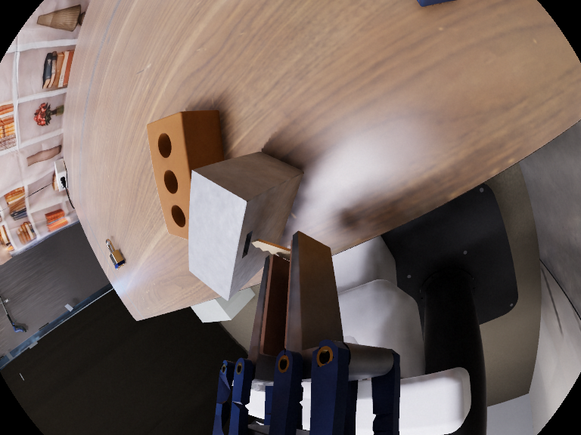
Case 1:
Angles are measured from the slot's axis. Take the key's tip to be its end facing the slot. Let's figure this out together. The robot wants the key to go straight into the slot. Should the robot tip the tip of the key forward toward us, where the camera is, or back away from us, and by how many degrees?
Back away from us, 18 degrees.
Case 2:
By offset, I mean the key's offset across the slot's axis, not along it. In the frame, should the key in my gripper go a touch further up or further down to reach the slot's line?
down
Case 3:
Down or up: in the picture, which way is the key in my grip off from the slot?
up
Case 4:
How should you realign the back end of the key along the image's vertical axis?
Tilt it down
